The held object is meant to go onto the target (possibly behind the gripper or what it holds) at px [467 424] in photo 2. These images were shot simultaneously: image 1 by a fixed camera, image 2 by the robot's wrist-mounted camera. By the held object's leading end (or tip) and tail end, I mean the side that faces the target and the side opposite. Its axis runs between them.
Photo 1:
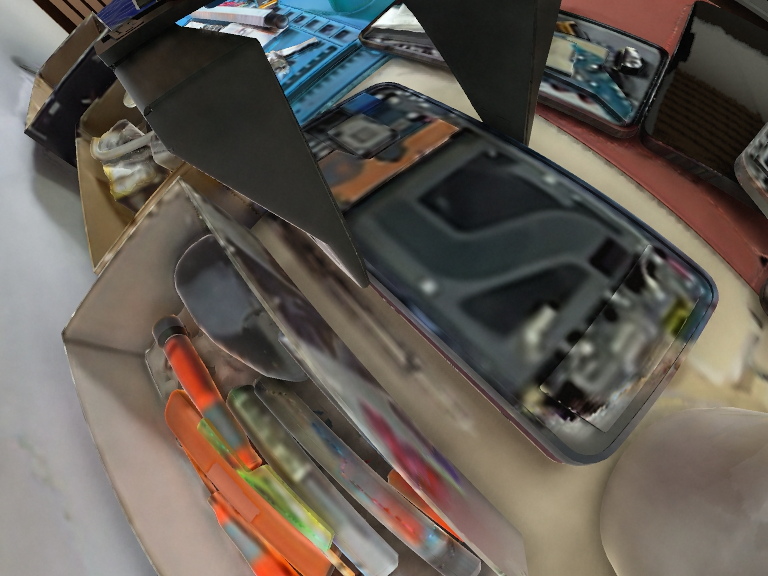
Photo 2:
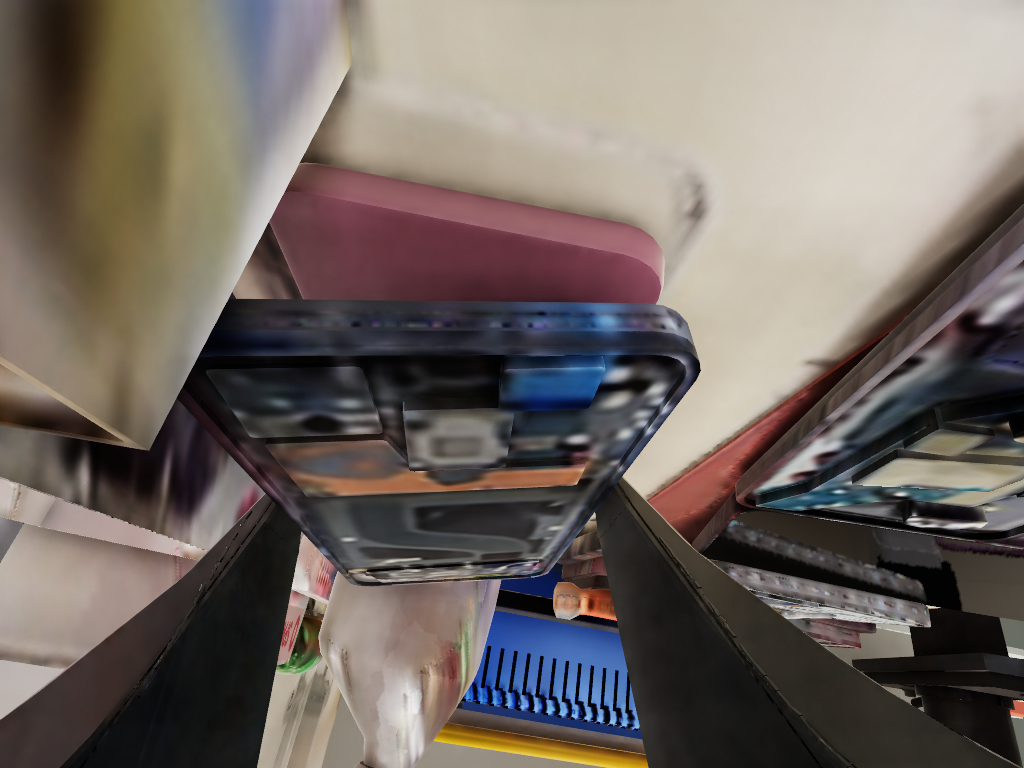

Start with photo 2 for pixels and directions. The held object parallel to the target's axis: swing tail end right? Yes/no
no

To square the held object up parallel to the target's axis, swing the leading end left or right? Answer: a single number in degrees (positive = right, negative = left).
13

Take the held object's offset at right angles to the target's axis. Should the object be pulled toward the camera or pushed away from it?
pushed

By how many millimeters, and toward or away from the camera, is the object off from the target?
5 mm toward the camera.

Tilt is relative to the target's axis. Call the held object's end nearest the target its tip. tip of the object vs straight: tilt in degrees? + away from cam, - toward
+5°

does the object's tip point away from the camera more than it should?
yes

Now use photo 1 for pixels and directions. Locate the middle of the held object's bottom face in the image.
(462, 219)

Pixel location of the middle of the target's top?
(479, 255)

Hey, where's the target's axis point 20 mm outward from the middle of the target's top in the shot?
(475, 232)

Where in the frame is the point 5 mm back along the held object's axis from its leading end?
(462, 208)

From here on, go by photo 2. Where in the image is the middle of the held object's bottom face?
(450, 495)

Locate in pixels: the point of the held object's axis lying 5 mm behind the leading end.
(450, 513)

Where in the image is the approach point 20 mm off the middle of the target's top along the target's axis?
(452, 489)

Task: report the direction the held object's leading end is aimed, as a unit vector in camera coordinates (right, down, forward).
[-0.08, -0.86, 0.50]

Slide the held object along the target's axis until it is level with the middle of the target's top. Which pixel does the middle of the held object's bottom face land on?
(467, 416)

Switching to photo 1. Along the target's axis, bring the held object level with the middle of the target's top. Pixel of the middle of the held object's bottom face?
(469, 247)

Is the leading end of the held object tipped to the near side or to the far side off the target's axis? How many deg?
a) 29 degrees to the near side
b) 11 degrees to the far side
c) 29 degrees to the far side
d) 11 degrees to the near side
d

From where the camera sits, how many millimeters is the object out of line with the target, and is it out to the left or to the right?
3 mm, to the left
